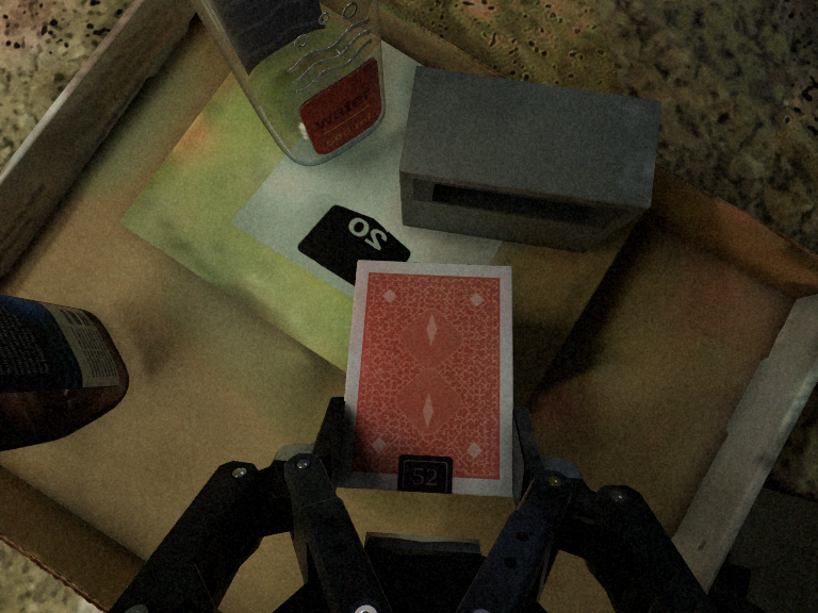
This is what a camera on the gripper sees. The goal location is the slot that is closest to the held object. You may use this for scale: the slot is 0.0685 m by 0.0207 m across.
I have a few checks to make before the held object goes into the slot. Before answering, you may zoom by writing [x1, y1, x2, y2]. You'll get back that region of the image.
[270, 90, 750, 570]
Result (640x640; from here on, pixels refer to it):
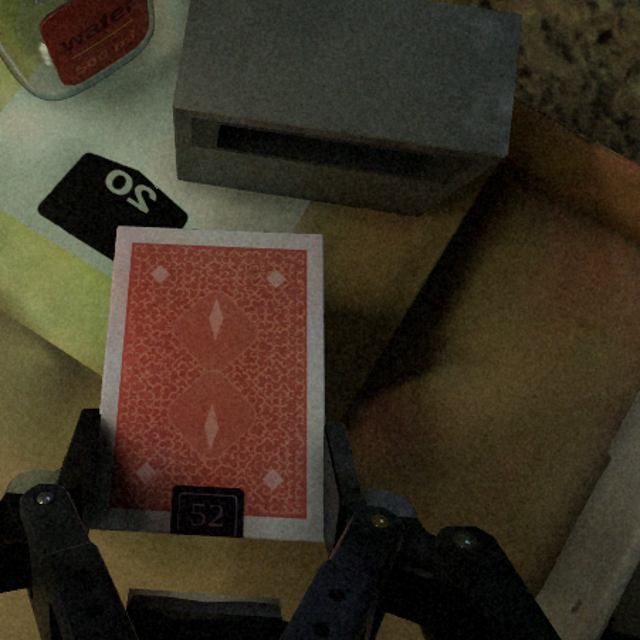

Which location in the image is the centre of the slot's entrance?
(325, 152)

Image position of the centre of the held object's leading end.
(219, 239)

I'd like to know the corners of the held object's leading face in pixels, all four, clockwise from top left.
(116, 224), (324, 233), (314, 253), (122, 245)

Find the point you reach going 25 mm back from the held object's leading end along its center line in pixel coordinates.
(216, 312)

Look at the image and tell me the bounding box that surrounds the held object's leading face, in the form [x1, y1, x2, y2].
[116, 224, 324, 253]

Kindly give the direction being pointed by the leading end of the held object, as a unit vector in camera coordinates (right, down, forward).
[0.05, -0.95, 0.31]

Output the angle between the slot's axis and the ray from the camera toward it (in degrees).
70

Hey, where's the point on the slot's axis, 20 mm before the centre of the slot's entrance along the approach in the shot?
(317, 214)

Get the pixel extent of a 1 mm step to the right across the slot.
3.2

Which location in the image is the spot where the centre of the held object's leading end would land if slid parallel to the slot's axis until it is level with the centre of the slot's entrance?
(232, 153)

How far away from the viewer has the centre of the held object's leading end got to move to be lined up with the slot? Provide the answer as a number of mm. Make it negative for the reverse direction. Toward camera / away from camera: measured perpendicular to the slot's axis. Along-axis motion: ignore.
-11.7

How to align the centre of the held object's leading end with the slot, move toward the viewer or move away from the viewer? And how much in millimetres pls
11.7 mm toward

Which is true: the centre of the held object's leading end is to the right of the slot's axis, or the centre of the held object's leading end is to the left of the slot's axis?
left

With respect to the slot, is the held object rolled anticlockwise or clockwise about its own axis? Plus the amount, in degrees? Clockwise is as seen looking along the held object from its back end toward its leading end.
2° anticlockwise

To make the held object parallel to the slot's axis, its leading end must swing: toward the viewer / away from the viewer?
toward

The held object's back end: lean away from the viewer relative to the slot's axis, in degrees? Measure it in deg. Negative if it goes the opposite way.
-10
